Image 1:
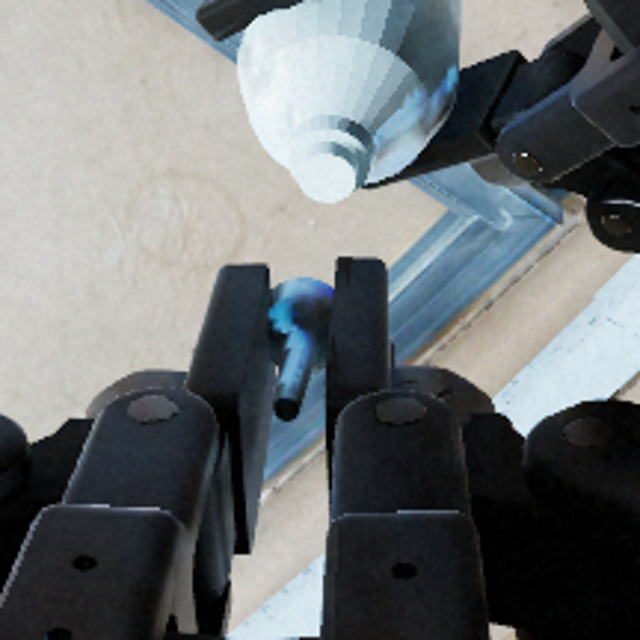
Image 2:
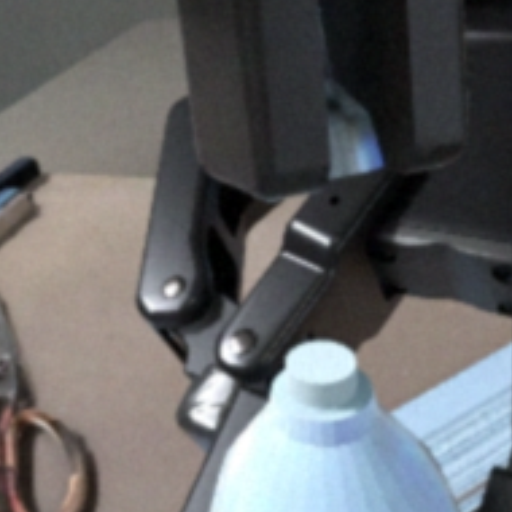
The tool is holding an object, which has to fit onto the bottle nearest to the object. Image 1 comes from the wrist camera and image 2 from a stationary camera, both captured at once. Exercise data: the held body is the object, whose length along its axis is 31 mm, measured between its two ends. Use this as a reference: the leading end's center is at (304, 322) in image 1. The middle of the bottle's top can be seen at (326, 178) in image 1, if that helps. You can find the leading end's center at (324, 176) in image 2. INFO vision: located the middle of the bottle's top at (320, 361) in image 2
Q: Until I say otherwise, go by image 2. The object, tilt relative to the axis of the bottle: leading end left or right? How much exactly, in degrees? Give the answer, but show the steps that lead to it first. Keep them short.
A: Leading end at (324, 176)
10 mm back along its center line: (307, 82)
If it were straight, that would be at (320, 85)
The difference has a component of 13.1 px left
At about 9.92 px/mm, that's 13.1 / 9.92 = 1.3 mm
Its rear end leans asin(1.3 / 10) = 7° that way, so its leading end points right
=> right, 7°
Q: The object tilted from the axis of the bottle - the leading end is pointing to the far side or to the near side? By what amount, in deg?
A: near side, 21°
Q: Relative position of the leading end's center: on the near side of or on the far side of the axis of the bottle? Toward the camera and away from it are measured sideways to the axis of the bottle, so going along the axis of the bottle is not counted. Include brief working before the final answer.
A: Image 2: leading end at (324, 176), bottle at (320, 361)
Image 1: leading end at (304, 322), bottle at (326, 178)
Let g be the gap along the axis, d the offset away from image 2's camera, and s the offset to the right in image 2
s ≈ 1.4 mm
In image 2 it looks 19.3 mm out along the axis: 0.8 g + 0.6 d - 0.01 s = 19.3
In image 1 it looks 20.1 mm out along the axis: 0.55 g - 0.81 d + 0.22 s = 20.1
Solving: g = 28.1 mm, d = -5.3 mm
=> near side
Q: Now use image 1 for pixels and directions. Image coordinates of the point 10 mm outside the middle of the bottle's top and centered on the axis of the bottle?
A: (321, 215)
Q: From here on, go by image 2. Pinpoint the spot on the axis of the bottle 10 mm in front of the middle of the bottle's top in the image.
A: (317, 295)
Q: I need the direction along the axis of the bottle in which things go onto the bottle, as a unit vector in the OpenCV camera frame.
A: [0.12, 0.88, 0.45]
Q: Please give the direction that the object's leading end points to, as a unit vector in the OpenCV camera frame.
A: [0.20, 0.98, 0.09]
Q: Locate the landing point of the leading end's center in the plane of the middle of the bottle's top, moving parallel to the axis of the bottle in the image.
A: (333, 388)
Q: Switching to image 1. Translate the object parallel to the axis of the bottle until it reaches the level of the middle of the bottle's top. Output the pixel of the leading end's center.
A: (322, 208)
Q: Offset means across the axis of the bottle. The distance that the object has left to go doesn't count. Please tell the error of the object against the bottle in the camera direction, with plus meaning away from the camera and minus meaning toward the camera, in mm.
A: +5.5 mm
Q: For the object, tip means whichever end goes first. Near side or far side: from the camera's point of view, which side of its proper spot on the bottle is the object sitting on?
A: Far side
